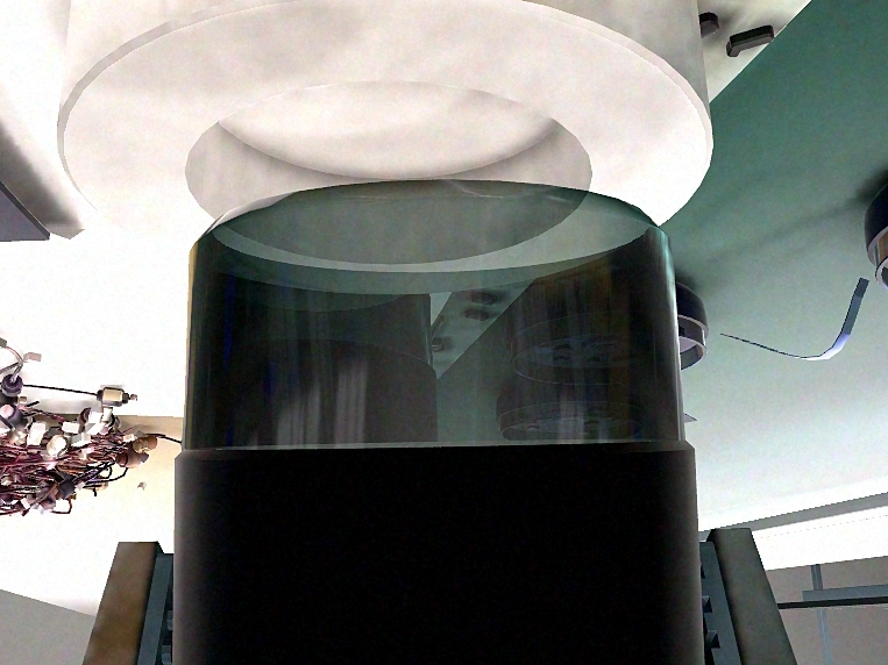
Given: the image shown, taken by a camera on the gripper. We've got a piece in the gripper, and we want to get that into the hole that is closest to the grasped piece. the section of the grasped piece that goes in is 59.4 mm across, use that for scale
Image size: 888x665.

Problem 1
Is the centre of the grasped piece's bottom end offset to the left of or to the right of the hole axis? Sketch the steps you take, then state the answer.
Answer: Leading end at (431, 236), hole at (391, 190)
Gap along the axis ≈ 18.3 mm
Pushed straight in, it lands at (429, 108)
Its miss has a component of 38.8 px to the right
Scale that way ≈ 6.96 px/mm
Offset = 38.8 / 6.96 = 5.6 mm
=> Right
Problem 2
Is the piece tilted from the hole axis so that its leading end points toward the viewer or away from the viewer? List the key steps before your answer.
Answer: If it were straight, the piece would be seen about 67° from end-on
It's seen about 78° from end-on
Its rear end leans 78 - 67 = 11° away from the viewer, so its leading end points toward the viewer
=> Toward
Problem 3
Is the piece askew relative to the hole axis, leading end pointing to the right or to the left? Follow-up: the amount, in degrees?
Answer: 0 degrees
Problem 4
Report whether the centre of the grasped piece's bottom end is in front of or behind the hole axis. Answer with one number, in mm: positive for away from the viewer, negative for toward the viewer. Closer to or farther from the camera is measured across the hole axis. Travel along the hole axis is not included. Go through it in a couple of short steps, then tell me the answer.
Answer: Leading end at (431, 236), hole at (391, 190)
Gap along the axis ≈ 18.3 mm
Pushed straight in, it lands at (429, 108)
Its miss has a component of 81.8 px toward the viewer
Scale that way ≈ 3.35 px/mm
Offset = 81.8 / 3.35 = 24.4 mm
=> -24.4
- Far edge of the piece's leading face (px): (427, 273)
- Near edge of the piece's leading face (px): (437, 175)
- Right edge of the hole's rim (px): (589, 189)
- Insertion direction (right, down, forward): [-0.02, -0.95, 0.30]
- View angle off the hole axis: 64 degrees
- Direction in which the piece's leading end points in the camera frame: [-0.02, -0.99, 0.10]
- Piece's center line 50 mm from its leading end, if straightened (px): (439, 654)
